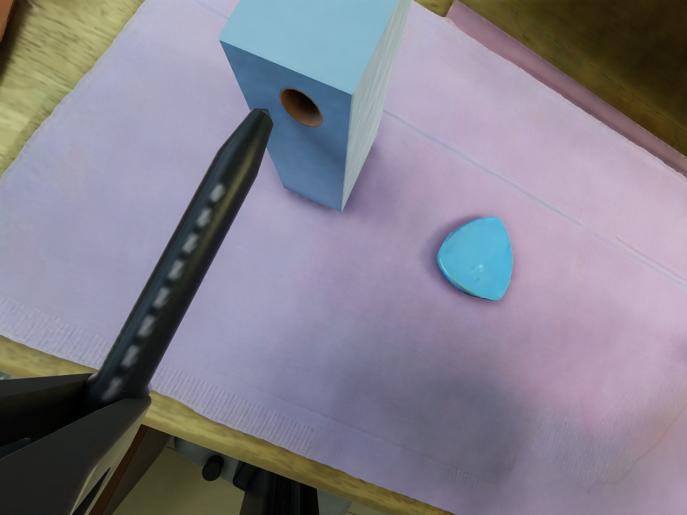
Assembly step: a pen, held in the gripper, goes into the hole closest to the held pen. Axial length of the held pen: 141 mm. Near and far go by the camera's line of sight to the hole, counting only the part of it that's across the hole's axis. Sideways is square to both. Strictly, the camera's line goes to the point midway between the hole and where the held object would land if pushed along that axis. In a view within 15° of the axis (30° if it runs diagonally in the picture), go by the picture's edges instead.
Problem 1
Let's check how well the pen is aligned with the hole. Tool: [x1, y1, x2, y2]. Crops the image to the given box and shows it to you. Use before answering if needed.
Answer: [130, 10, 390, 270]
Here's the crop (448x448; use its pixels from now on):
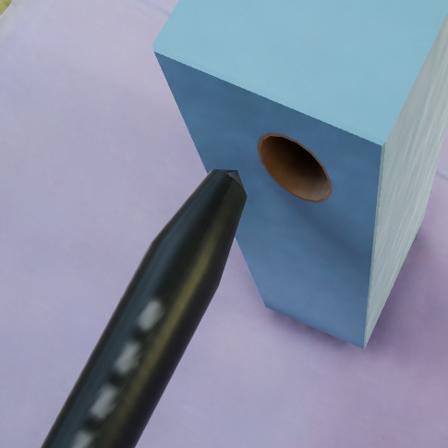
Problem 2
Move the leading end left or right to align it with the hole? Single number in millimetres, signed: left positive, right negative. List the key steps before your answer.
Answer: Leading end at (237, 170), hole at (295, 170)
Gap along the axis ≈ 3.6 mm
Pushed straight in, it lands at (247, 150)
Its miss has a component of 51.9 px left
Scale that way ≈ 7.15 px/mm
Offset = 51.9 / 7.15 = 7.3 mm
Final answer: -7.3
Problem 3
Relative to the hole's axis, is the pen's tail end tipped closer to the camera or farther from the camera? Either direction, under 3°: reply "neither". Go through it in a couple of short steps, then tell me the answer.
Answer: Leading end at (237, 170)
30 mm back along its center line: (145, 341)
If it were straight, that would be at (145, 340)
The difference has a component of 1.8 px farther from the camera
At about 0.89 px/mm, that's 1.8 / 0.89 = 2.0 mm
Its tail end leans asin(2.0 / 30) = 4° that way, so its leading end points closer to the camera
Final answer: farther
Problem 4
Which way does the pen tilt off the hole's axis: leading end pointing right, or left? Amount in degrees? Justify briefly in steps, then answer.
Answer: Leading end at (237, 170)
30 mm back along its center line: (145, 341)
If it were straight, that would be at (145, 340)
The difference has a component of 0.5 px left
At about 7.68 px/mm, that's 0.5 / 7.68 = 0.1 mm
Its tail end leans asin(0.1 / 30) = 0° that way
Final answer: 0°
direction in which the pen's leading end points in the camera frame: [0.43, -0.90, 0.10]
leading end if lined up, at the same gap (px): (285, 190)
